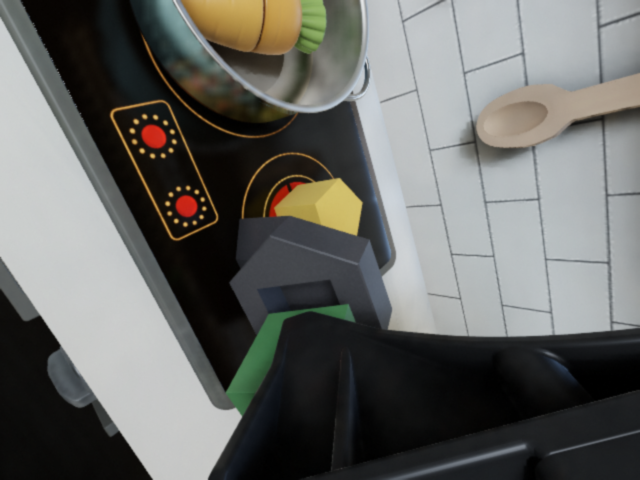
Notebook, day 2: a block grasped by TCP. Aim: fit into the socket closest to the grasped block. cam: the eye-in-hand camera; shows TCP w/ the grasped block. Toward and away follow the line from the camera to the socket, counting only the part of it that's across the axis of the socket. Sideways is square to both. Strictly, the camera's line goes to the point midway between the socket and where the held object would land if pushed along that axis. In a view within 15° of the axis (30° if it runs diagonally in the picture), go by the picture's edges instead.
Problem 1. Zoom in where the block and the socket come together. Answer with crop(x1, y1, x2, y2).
crop(220, 200, 500, 480)
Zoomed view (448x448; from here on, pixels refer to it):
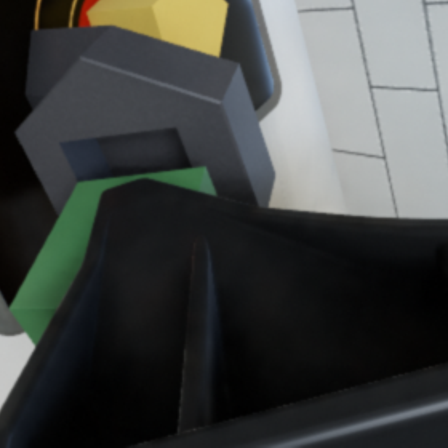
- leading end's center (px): [156, 211]
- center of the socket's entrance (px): [132, 176]
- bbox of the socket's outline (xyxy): [58, 127, 209, 217]
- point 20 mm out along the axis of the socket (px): [104, 223]
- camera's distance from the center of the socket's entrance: 16.1 cm
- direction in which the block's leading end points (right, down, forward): [0.25, -0.50, 0.83]
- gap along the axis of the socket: 0.0140 m
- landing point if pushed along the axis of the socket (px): [172, 178]
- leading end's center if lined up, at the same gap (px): [113, 208]

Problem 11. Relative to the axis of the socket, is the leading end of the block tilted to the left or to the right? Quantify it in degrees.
5° left

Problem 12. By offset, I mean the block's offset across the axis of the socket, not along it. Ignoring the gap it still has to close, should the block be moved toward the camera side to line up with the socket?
No

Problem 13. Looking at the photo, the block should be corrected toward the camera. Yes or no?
No

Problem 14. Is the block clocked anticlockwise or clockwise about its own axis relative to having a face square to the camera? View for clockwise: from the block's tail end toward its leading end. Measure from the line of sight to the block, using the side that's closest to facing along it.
anticlockwise
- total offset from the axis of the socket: 0.0128 m
